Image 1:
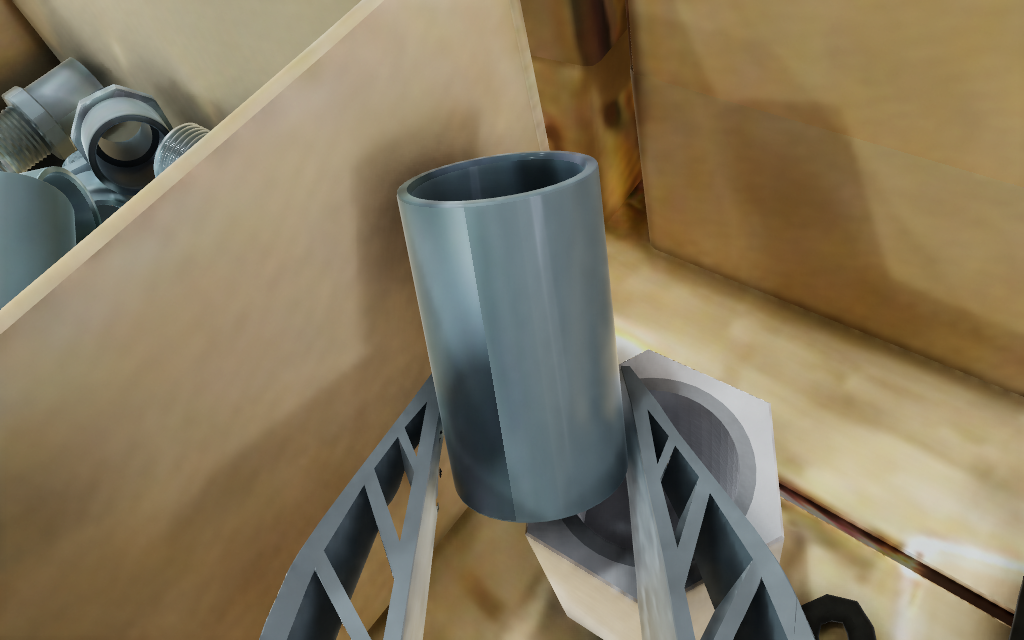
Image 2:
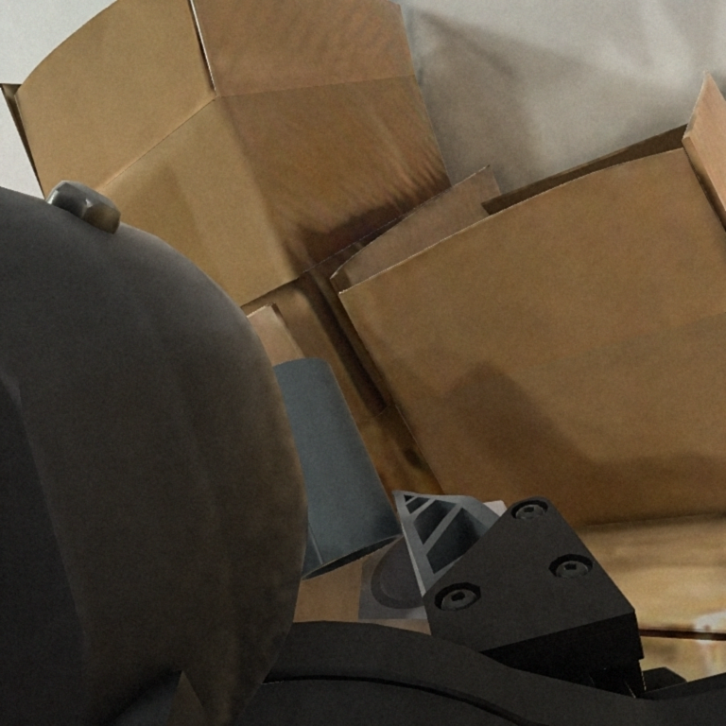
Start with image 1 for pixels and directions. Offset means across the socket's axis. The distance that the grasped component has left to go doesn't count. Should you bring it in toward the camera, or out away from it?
Out away from it
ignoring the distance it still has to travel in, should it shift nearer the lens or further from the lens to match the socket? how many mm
further from the lens, 1 mm
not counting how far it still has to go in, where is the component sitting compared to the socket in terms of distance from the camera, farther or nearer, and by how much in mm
nearer, 1 mm
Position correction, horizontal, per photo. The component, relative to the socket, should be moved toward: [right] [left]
Right
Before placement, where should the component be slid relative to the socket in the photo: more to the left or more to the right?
It should be slid more to the right.
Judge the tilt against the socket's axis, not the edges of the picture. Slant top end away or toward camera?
toward
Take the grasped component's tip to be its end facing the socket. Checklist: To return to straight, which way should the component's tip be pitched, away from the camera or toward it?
The tip should be pitched 31° away from the camera.
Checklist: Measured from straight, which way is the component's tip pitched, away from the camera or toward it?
The tip is pitched 31° toward the camera.
